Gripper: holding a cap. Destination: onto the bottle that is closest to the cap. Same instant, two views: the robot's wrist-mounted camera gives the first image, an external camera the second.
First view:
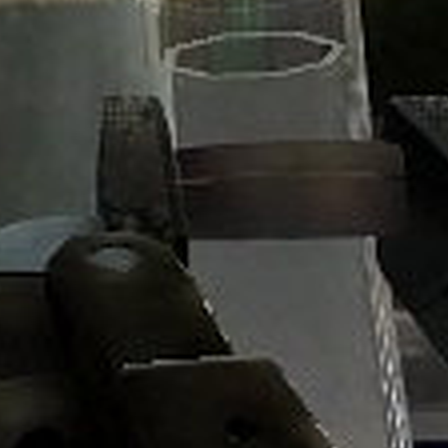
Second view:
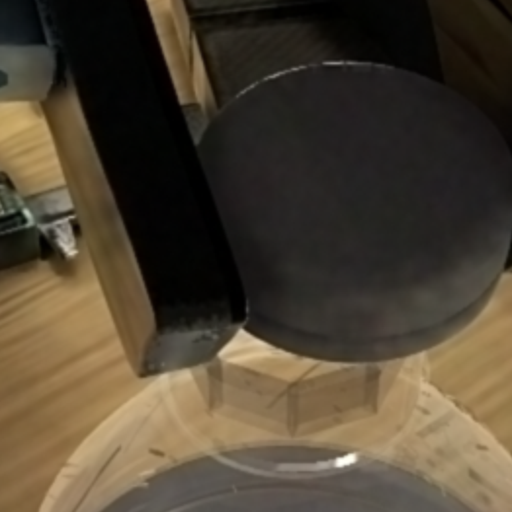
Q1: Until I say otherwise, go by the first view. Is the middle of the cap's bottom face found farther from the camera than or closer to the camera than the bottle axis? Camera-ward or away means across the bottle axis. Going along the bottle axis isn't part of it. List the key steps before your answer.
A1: The first view: leading end at (281, 150), bottle at (251, 56)
The second view: leading end at (345, 242), bottle at (294, 307)
Let g be the gap along the axis, d the offset away from the first view's camera, and s the offset to the right in the first view
s ≈ 2.4 mm
In the first view it looks 10.6 mm out along the axis: 0.97 g + 0.24 d = 10.6
In the second view it looks 5.6 mm out along the axis: 0.71 g - 0.6 d + 0.37 s = 5.6
Solving: g = 10.0 mm, d = 3.9 mm
Answer: Farther
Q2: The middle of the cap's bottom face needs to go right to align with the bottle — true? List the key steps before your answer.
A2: Leading end at (281, 150), bottle at (251, 56)
Gap along the axis ≈ 10.0 mm
Pushed straight on, it lands at (273, 63)
Its miss has a component of 21.5 px right
Scale that way ≈ 8.92 px/mm
Offset = 21.5 / 8.92 = 2.4 mm
Answer: No
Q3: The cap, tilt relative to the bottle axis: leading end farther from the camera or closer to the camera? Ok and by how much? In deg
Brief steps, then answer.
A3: If it were straight, the cap would be seen about 80° from end-on
It's seen about 86° from end-on
Its tail end leans 86 - 80 = 6° farther from the camera, so its leading end points closer to the camera
Answer: Closer, 6°
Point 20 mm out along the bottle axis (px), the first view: (266, 237)
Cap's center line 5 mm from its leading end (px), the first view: (284, 195)
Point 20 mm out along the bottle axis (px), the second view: (298, 132)
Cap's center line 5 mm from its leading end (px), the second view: (350, 201)
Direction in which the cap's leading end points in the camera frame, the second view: [0.03, 0.58, 0.81]
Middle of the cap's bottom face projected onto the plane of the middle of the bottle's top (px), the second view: (340, 324)
